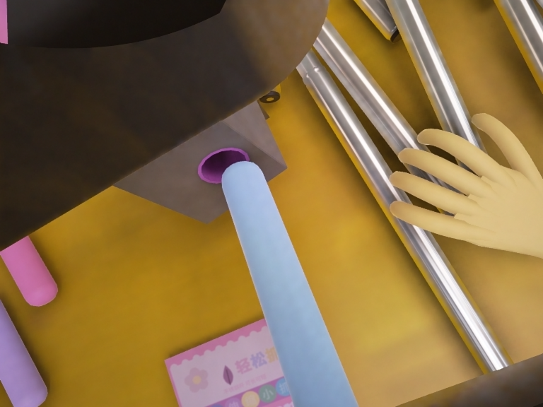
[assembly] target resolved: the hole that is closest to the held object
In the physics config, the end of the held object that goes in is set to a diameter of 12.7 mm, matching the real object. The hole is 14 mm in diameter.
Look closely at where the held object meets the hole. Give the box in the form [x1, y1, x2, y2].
[80, 80, 310, 310]
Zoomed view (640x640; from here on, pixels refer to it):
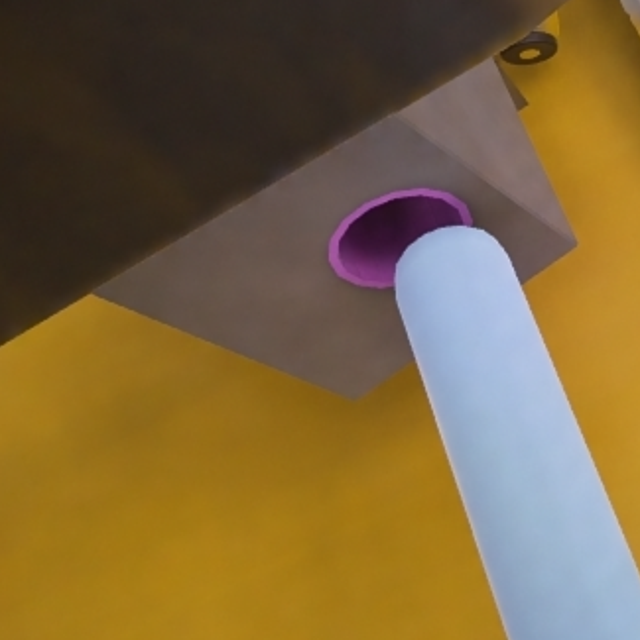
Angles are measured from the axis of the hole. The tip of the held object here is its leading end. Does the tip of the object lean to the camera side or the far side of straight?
It leans to the far side, by 4°.
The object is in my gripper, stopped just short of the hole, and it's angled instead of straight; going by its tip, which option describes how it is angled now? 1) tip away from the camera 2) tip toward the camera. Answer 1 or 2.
1
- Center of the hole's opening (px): x=401, y=240
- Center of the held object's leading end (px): x=446, y=259
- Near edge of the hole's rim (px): x=385, y=201
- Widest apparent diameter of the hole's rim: 129 px
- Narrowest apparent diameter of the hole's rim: 79 px
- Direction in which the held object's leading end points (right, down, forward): [-0.31, -0.76, 0.57]
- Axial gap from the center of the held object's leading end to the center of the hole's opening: 0.43 cm
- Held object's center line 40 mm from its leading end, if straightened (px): x=575, y=594
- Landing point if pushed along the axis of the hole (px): x=434, y=230
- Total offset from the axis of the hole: 0.38 cm
